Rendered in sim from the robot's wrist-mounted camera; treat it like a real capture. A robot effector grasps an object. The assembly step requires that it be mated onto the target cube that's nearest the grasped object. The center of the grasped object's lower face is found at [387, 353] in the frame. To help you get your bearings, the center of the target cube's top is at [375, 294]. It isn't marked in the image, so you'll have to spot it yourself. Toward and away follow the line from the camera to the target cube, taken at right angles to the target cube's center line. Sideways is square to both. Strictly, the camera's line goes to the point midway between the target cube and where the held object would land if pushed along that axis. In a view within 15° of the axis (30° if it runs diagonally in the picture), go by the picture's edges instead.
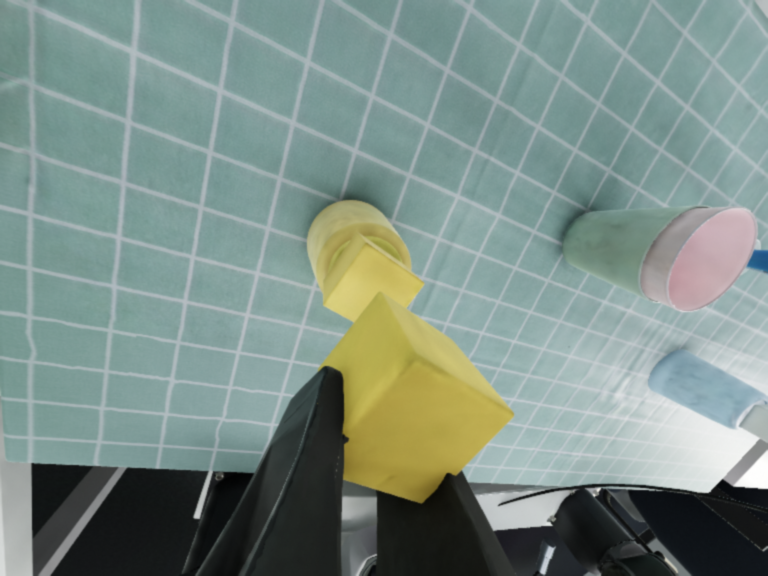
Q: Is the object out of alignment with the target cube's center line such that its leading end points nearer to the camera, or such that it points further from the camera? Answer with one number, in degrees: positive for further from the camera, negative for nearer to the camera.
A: 0

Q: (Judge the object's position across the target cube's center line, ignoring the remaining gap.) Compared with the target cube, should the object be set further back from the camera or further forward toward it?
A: Further forward

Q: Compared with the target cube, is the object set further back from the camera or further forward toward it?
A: Further back

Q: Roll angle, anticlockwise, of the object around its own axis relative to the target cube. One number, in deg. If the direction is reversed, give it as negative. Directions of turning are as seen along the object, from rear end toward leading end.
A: -2

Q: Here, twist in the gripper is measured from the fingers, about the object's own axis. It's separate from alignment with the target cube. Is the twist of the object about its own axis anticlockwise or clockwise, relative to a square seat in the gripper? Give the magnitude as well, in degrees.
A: clockwise, 1 degree

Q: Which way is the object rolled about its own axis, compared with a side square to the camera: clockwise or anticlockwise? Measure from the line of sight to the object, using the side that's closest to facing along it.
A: anticlockwise
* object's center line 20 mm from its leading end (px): [403, 395]
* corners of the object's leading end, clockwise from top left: [379, 289], [452, 339], [394, 406], [316, 368]
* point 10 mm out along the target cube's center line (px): [379, 302]
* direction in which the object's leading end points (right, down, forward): [-0.21, -0.35, 0.91]
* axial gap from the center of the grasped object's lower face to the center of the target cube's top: 34 mm
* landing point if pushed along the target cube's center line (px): [371, 312]
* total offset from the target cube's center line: 9 mm
